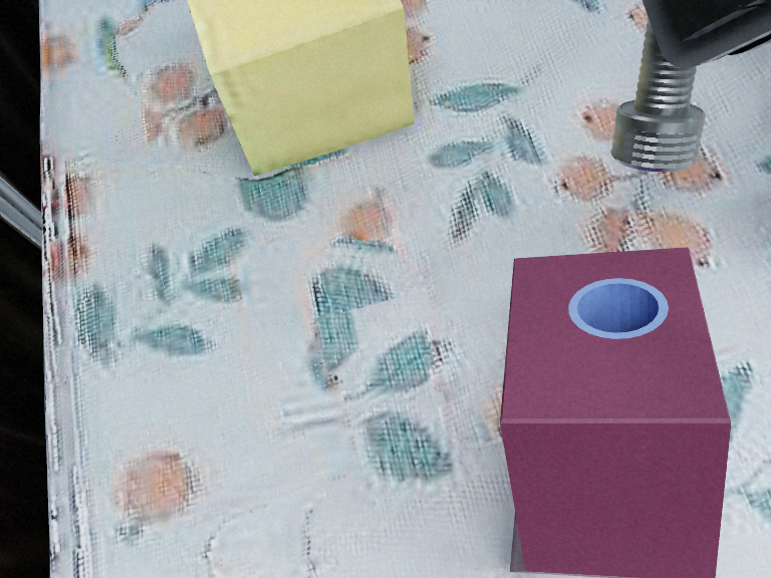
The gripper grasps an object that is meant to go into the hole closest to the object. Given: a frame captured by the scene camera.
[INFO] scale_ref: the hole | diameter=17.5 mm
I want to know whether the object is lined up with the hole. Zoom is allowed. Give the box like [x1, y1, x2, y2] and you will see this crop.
[391, 0, 771, 380]
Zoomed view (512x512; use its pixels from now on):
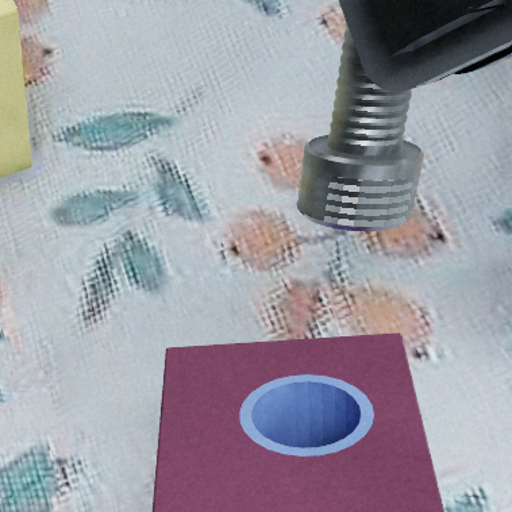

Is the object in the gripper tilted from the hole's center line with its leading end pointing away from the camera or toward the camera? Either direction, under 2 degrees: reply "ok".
toward

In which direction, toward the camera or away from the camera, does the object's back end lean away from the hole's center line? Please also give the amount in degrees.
away, 10.6 degrees

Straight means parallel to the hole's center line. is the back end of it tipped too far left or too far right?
right
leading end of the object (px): (352,215)
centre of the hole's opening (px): (305,413)
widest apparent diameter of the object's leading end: 117 px
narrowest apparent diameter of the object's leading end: 34 px
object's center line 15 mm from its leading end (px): (370,110)
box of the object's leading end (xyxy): [295, 198, 411, 234]
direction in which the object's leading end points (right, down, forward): [0.02, 0.88, 0.48]
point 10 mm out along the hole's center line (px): (303,365)
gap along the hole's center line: 36 mm
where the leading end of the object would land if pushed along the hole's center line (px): (351,408)
